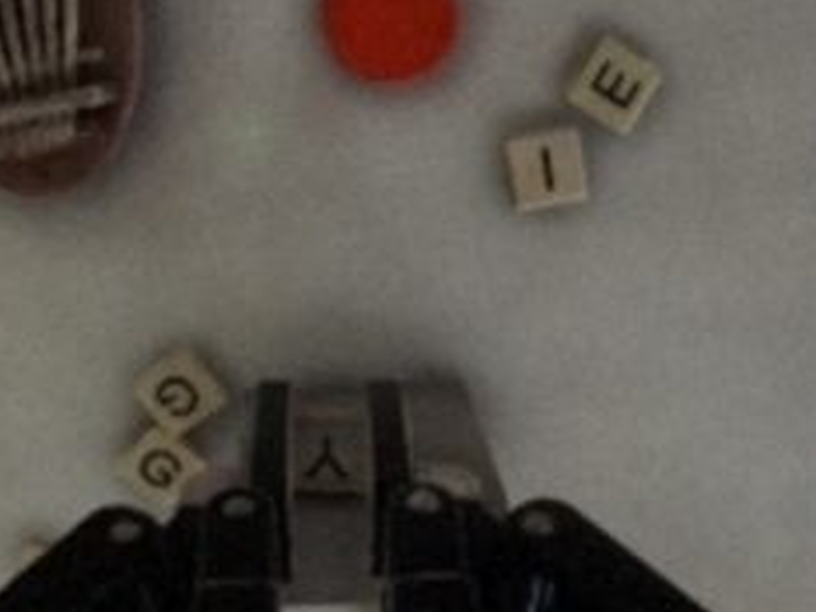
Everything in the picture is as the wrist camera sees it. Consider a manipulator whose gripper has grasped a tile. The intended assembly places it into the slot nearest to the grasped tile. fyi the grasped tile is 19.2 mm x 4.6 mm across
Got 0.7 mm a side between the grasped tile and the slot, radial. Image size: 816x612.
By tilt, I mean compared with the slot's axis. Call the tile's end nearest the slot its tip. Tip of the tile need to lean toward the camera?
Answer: Yes
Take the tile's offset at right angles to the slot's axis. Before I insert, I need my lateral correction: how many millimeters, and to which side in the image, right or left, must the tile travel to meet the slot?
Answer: 3 mm, left
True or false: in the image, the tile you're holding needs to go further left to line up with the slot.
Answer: True
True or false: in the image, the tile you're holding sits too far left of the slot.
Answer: False
